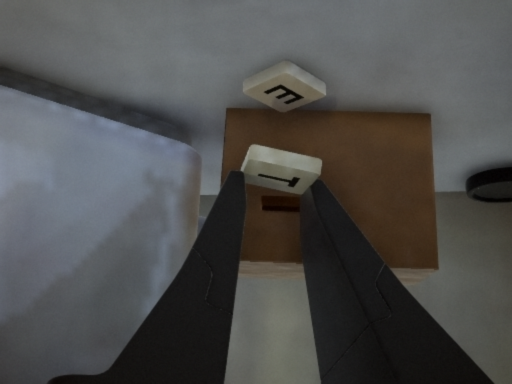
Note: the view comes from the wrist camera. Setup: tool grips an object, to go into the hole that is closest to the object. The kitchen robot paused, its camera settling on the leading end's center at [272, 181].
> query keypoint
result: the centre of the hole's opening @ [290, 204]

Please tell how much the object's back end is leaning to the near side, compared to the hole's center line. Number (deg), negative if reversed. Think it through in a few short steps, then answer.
Leading end at [272, 181]
10 mm back along its center line: [279, 170]
If it were straight, that would be at [271, 169]
The difference has a component of 0.5 px to the near side
At about 3.47 px/mm, that's 0.5 / 3.47 = 0.1 mm
Its back end leans asin(0.1 / 10) = 1° that way, so its leading end points to the far side
Final answer: +1
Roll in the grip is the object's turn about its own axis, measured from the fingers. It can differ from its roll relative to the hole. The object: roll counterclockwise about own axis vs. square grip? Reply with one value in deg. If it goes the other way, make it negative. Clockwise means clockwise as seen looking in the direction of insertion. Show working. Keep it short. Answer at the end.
Across its leading end, its midline runs from [239, 174] to [304, 188]
Square in the fingers, that would run from [238, 178] to [304, 185]
So it's rolled about 7° clockwise
Final answer: -7
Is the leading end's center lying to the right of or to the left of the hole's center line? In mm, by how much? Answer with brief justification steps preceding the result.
Leading end at [272, 181], hole at [290, 204]
Gap along the axis ≈ 24.8 mm
Pushed straight in, it lands at [273, 206]
Its miss has a component of 17.2 px left
Scale that way ≈ 3.03 px/mm
Offset = 17.2 / 3.03 = 5.7 mm
Final answer: 5.7 mm left
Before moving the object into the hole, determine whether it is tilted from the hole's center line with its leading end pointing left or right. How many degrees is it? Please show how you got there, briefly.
Leading end at [272, 181]
10 mm back along its center line: [279, 170]
If it were straight, that would be at [271, 169]
The difference has a component of 7.5 px right
At about 3.71 px/mm, that's 7.5 / 3.71 = 2.0 mm
Its back end leans asin(2.0 / 10) = 12° that way, so its leading end points left
Final answer: 12 deg left
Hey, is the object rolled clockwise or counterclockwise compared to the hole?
clockwise
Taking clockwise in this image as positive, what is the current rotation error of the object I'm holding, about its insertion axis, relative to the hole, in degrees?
+6°
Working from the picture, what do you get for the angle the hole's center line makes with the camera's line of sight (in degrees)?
17
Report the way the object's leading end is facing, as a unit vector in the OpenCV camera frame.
[-0.16, 0.29, 0.94]
